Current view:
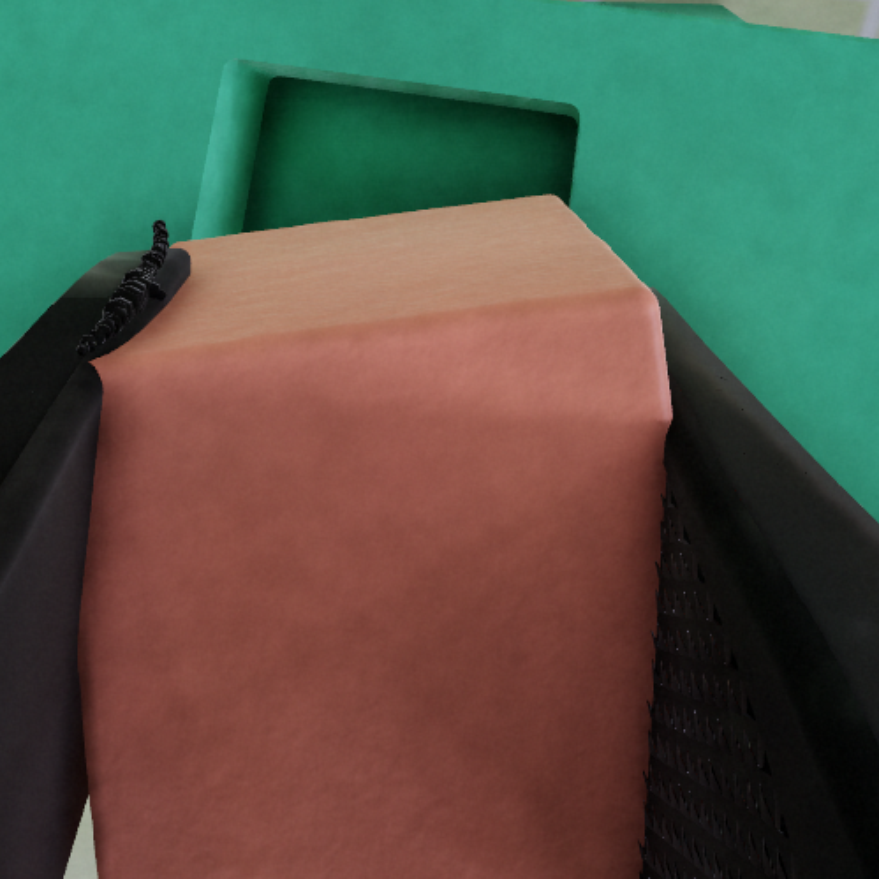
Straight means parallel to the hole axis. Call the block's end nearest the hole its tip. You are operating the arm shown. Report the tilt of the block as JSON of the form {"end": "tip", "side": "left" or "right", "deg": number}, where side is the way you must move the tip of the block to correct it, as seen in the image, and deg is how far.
{"end": "tip", "side": "right", "deg": 9}
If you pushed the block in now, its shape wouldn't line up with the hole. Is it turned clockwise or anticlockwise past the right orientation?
It's turned anticlockwise past it.
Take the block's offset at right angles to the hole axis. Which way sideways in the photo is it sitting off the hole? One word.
right
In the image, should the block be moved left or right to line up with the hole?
Left
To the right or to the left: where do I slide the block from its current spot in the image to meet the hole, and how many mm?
To the left, 3.4 mm
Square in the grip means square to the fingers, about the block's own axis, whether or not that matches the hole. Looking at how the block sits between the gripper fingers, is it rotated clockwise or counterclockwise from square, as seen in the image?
Counterclockwise
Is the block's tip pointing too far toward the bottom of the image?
No
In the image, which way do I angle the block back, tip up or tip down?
Tip down
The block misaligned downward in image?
Yes
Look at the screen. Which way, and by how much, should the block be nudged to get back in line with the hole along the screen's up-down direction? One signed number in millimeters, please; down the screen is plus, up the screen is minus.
-12.0 mm
